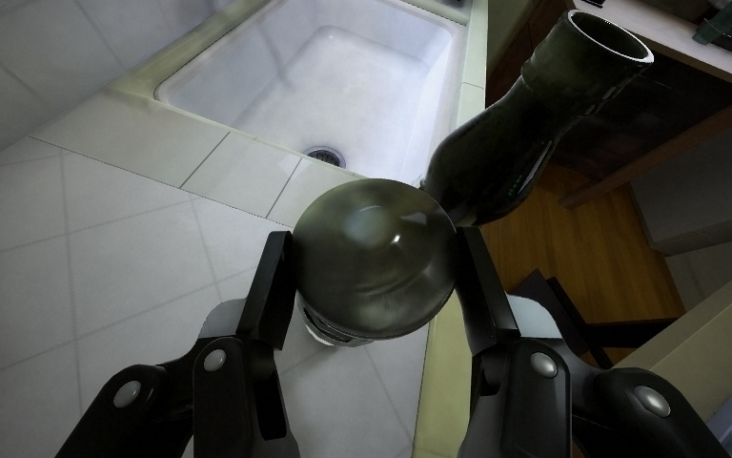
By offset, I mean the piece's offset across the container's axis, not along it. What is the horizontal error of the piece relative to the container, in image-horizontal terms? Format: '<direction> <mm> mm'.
right 2 mm
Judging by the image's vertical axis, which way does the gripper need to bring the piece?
Down
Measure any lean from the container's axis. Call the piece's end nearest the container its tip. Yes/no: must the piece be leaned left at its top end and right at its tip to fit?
no
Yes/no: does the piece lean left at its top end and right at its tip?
yes
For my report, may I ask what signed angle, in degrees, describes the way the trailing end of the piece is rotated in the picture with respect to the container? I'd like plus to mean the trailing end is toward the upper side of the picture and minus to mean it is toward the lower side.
+6°
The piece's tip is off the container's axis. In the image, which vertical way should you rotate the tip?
Up
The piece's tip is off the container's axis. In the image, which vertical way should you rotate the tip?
Up
